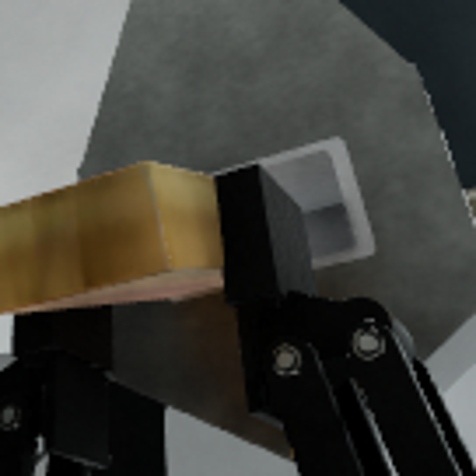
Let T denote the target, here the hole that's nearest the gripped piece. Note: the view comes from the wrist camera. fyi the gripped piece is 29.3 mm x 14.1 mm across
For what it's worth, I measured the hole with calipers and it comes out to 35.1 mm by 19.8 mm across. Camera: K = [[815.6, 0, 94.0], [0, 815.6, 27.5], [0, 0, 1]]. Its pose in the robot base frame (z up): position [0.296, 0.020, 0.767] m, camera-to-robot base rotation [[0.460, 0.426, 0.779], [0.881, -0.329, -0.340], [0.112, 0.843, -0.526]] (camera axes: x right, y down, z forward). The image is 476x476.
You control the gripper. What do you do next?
Swing the gripped piece's tail end 3° right and 11° up in the image, pivoting on its leading end. Move the gripped piece 5.7 mm right and 5.2 mm up in the image. Then push it straight in.

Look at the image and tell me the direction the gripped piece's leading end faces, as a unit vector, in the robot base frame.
[0.98, 0.07, -0.19]

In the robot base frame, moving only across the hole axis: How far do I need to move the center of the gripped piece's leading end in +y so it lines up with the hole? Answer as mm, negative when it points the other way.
6.3

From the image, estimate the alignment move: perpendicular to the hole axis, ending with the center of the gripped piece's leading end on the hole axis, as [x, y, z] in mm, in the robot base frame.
[0.0, 6.3, -4.4]

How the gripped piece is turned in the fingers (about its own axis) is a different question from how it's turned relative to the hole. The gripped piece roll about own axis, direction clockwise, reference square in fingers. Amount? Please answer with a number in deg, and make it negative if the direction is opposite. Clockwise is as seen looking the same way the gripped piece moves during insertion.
0
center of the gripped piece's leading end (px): (223, 245)
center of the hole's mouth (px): (255, 219)
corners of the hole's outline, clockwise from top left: (165, 195), (329, 148), (357, 248), (181, 290)
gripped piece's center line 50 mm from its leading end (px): (97, 241)
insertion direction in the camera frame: [0.46, 0.43, 0.78]
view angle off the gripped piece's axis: 21°
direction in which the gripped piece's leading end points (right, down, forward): [0.49, 0.24, 0.84]
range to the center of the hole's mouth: 16.7 cm
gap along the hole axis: 3.4 mm
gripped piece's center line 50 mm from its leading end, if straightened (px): (107, 170)
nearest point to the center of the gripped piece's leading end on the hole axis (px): (249, 215)
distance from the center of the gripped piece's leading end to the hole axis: 7.7 mm
